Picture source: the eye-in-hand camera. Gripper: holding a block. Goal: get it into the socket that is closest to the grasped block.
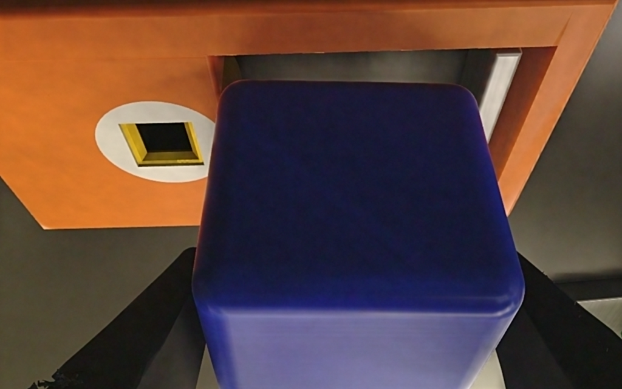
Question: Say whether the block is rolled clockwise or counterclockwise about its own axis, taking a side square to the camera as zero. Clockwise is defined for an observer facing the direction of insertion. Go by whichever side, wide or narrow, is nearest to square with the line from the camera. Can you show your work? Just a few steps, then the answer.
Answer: Across its leading end, its midline runs from (235, 154) to (447, 157)
Square to the camera, that would run from (236, 161) to (449, 150)
So it's rolled about 5° clockwise
Answer: clockwise

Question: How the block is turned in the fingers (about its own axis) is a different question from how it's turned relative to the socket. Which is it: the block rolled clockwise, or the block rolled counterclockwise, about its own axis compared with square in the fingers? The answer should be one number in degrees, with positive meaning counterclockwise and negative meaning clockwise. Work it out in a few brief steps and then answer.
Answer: Across its leading end, its midline runs from (235, 154) to (447, 157)
Square in the fingers, that would run from (235, 158) to (448, 153)
So it's rolled about 3° clockwise
Answer: -3

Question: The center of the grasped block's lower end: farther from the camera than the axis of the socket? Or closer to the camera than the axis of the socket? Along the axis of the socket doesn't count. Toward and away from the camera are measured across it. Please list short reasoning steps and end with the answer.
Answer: Leading end at (341, 155), socket at (371, 140)
Gap along the axis ≈ 5.0 mm
Pushed straight in, it lands at (340, 134)
Its miss has a component of 8.3 px closer to the camera
Scale that way ≈ 3.29 px/mm
Offset = 8.3 / 3.29 = 2.5 mm
Answer: closer

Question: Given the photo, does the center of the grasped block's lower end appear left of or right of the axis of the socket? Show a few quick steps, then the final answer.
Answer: Leading end at (341, 155), socket at (371, 140)
Gap along the axis ≈ 5.0 mm
Pushed straight in, it lands at (340, 134)
Its miss has a component of 30.8 px left
Scale that way ≈ 5.28 px/mm
Offset = 30.8 / 5.28 = 5.8 mm
Answer: left

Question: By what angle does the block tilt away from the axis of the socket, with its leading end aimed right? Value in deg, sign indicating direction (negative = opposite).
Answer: 0

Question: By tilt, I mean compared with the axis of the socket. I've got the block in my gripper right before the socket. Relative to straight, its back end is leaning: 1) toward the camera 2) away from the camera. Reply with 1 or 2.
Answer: 1

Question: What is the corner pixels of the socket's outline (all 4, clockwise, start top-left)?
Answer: (207, 57), (554, 47), (488, 199), (242, 205)

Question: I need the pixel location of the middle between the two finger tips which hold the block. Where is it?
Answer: (343, 255)

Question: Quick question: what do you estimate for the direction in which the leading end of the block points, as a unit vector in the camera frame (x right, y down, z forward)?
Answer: [0.00, -0.78, 0.63]

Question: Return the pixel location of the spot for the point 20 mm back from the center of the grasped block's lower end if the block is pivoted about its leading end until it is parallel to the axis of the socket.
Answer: (347, 252)

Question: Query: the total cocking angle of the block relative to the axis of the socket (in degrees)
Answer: 6
